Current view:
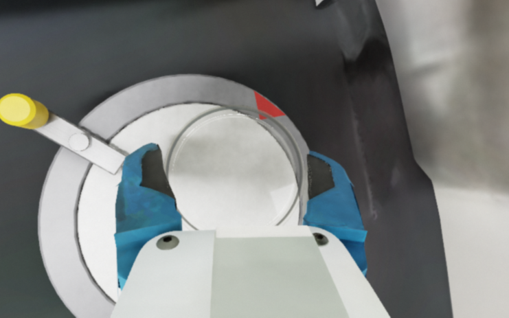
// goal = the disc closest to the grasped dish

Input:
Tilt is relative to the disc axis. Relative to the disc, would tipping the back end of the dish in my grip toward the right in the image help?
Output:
Yes
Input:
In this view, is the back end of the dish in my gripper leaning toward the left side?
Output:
Yes
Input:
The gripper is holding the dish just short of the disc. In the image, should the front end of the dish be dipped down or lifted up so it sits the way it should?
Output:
up
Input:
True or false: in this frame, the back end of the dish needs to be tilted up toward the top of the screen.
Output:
False
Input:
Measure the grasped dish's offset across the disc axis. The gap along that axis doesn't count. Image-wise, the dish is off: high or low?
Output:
High
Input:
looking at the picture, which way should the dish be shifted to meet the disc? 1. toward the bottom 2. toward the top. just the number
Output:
1
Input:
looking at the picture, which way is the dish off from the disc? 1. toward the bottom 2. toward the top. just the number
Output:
2
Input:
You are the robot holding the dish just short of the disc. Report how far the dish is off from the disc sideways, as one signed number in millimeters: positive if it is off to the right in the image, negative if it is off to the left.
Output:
+19 mm
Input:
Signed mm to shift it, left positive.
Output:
19 mm
